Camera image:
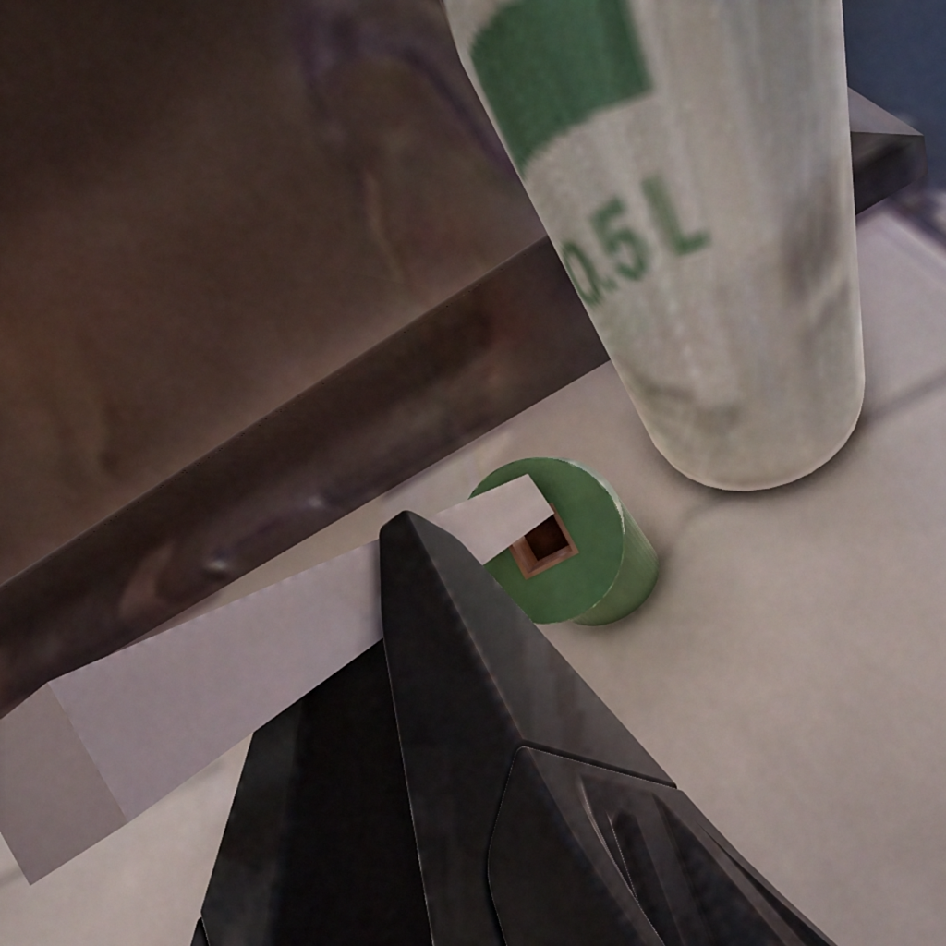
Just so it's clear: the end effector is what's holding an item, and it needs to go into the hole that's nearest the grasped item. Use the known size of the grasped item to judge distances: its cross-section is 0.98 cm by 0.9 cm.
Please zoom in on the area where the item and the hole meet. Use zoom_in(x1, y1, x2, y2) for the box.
zoom_in(400, 370, 640, 610)
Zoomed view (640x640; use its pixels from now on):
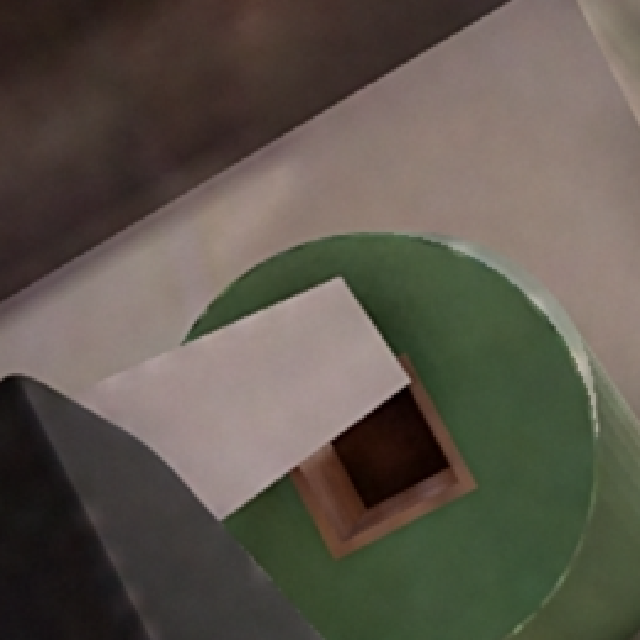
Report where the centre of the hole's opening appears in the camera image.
(370, 457)
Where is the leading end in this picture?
(322, 365)
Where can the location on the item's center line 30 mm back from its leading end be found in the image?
(181, 447)
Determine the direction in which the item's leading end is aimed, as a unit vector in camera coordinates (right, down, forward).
[0.33, -0.11, 0.94]
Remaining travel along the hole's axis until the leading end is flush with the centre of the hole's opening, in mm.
Can't tell exactly when looking along the axis: about 6 to 22 mm. A look from the side would help.
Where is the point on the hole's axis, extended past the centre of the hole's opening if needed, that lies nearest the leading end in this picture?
(356, 471)
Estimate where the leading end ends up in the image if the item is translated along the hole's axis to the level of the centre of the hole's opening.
(337, 357)
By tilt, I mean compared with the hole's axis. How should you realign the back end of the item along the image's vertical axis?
Tilt it up
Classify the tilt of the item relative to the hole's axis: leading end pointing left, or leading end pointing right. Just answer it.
right
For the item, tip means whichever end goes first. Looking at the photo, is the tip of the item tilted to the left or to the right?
To the right.
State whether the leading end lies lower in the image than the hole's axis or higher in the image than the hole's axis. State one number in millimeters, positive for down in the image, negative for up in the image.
-7.6
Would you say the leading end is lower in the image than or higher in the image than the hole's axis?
higher
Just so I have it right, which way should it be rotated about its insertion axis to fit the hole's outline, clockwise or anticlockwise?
Clockwise
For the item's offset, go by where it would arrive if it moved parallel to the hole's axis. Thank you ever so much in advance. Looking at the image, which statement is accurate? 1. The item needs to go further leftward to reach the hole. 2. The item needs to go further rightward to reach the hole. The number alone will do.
2
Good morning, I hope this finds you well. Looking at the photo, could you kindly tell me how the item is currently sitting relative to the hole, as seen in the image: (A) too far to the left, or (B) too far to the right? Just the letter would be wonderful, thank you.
A
